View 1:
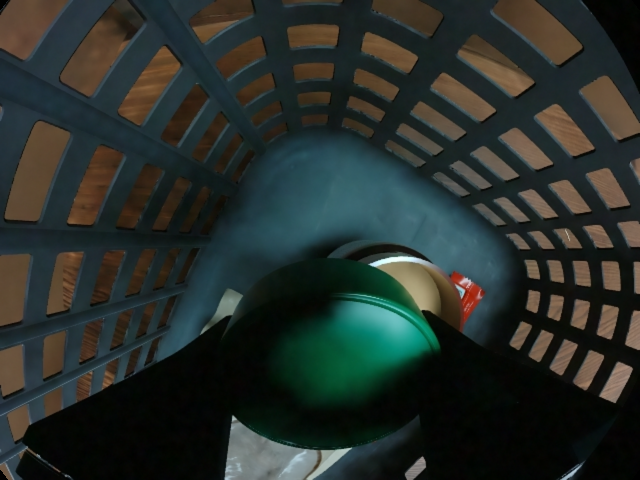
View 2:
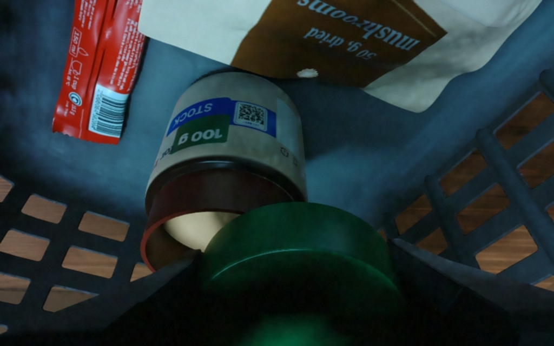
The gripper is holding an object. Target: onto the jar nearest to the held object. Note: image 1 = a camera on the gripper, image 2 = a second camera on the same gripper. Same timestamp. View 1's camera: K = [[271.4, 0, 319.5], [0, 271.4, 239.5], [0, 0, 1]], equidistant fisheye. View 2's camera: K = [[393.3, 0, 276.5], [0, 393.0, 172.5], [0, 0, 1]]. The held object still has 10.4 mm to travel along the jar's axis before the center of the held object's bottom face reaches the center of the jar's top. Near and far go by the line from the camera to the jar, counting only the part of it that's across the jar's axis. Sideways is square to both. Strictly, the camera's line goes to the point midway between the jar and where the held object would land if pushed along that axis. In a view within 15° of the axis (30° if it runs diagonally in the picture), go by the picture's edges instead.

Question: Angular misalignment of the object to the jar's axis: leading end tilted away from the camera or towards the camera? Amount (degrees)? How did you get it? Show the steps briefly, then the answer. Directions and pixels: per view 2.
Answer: If it were straight, the object would be seen about 60° from end-on
It's seen about 46° from end-on
Its tail end leans 60 - 46 = 14° towards the camera, so its leading end points away from the camera
Final answer: Away, 14 degrees
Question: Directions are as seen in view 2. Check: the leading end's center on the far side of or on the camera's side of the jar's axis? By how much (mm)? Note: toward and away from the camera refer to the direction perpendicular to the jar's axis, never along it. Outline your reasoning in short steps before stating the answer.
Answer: View 2: leading end at (296, 280), jar at (221, 259)
View 1: leading end at (326, 350), jar at (397, 332)
Let g be the gap along the axis, d the offset away from view 2's camera, and s the offset to the right in view 2
s ≈ 27.3 mm
In view 2 it looks 4.6 mm out along the axis: 0.84 g + 0.53 d - 0.06 s = 4.6
In view 1 it looks -9.5 mm out along the axis: 0.46 g - 0.62 d - 0.63 s = -9.5
Solving: g = 10.4 mm, d = -4.7 mm
Final answer: Camera's side, 4.7 mm
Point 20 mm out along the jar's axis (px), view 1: (414, 354)
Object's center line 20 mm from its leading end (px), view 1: (329, 393)
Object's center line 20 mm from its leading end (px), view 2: (297, 329)
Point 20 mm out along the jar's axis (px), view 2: (215, 310)
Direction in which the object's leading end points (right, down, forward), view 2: [0.02, -0.52, 0.86]
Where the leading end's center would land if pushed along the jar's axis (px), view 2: (295, 254)
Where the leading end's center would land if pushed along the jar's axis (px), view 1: (325, 338)
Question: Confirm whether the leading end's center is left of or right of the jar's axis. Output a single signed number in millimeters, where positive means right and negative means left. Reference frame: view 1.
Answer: -26.1
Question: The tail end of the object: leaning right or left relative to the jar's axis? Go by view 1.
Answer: Left
